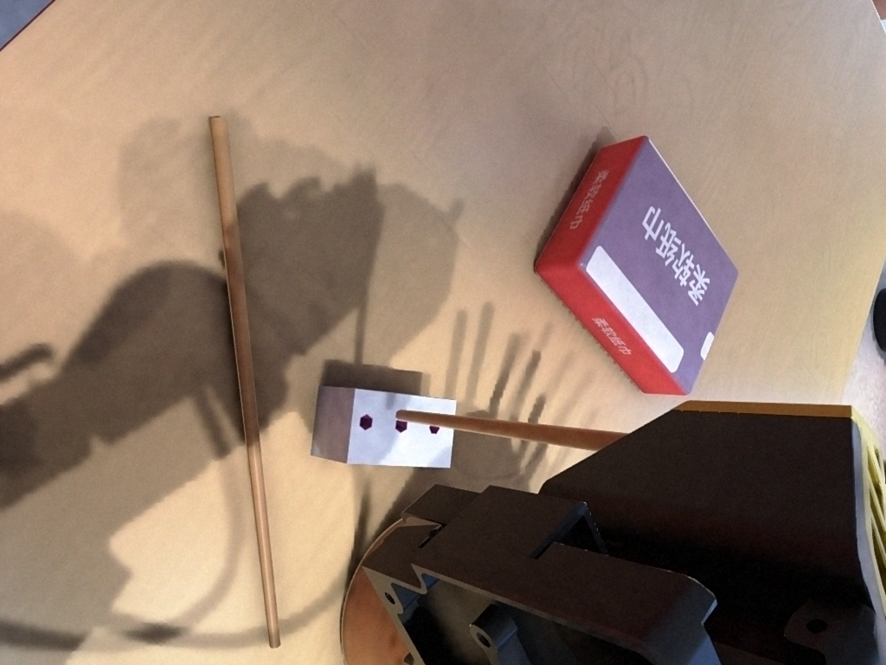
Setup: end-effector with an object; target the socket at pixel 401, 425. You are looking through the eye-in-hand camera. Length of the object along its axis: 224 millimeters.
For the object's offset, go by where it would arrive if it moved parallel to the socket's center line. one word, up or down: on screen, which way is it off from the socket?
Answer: up
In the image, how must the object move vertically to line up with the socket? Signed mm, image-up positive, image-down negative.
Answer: -4.2 mm
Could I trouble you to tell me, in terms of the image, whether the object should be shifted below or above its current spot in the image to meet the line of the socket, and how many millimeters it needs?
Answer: Below, 4.2 mm
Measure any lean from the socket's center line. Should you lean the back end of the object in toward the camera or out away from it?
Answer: away
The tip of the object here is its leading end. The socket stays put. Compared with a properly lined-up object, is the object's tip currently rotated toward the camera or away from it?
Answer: The tip is rotated 3° away from the camera.
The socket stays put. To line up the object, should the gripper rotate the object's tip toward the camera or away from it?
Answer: Rotate the tip 3° toward the camera.
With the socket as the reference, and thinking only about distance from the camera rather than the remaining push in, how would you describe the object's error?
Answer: Closer to the camera than the target
